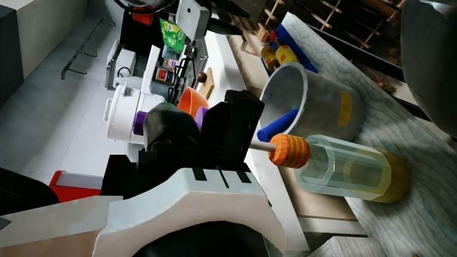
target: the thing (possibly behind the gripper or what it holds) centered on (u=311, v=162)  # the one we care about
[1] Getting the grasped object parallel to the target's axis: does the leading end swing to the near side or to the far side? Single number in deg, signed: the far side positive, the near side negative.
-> 5
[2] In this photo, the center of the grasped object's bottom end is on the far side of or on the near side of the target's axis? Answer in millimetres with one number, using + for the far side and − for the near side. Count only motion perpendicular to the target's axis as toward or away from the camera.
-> 6
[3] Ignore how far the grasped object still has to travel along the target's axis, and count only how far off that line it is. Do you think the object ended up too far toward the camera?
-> No
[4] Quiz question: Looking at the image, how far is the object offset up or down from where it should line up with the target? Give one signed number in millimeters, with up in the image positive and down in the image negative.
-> +6 mm
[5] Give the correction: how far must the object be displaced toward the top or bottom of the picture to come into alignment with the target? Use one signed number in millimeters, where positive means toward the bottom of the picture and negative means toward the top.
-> +6 mm
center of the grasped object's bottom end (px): (302,153)
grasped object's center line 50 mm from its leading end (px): (246,143)
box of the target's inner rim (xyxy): [297, 141, 328, 184]
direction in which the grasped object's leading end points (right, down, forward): [0.94, 0.19, 0.28]
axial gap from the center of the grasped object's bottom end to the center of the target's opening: 6 mm
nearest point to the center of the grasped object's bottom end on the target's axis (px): (305,161)
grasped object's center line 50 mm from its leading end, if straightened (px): (248,142)
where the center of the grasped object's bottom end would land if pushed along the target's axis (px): (308,155)
